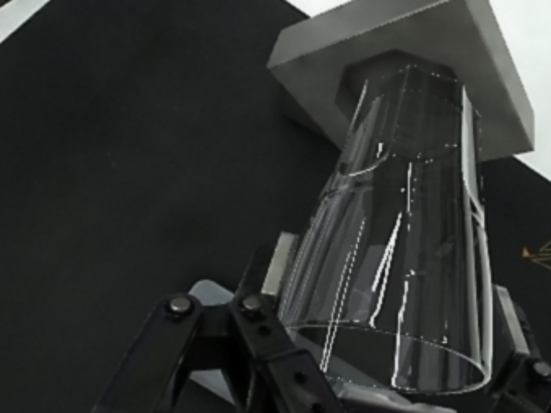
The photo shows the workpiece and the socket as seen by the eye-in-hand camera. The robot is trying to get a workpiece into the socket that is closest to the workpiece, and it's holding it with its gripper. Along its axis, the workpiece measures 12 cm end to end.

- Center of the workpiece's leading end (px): (416, 112)
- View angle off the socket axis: 47°
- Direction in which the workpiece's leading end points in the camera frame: [0.17, -0.83, 0.53]
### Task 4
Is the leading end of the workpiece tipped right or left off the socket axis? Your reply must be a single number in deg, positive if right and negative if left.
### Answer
0
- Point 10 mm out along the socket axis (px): (398, 120)
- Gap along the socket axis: 0.6 mm
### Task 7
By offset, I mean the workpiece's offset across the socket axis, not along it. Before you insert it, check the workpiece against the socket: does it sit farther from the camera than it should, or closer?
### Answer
Farther
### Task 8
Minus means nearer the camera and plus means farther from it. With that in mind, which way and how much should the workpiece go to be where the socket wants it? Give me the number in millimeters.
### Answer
-2.7 mm
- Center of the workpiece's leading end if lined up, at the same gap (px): (401, 106)
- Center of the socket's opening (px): (401, 105)
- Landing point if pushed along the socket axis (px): (416, 111)
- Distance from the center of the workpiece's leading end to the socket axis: 8.2 mm
